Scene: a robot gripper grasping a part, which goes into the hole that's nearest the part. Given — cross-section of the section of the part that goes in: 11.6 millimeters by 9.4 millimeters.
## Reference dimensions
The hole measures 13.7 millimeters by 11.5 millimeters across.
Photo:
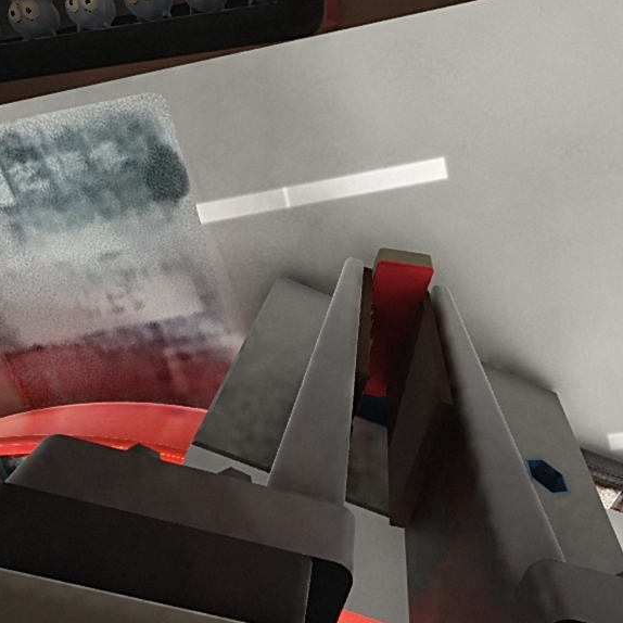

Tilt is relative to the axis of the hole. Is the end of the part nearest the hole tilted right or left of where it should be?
right

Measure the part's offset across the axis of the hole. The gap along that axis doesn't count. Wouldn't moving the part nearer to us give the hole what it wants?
Yes

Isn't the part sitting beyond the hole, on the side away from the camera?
Yes

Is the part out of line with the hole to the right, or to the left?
left

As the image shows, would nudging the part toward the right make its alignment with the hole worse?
No

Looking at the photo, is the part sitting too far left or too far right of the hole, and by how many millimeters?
Too far left, 4.6 mm
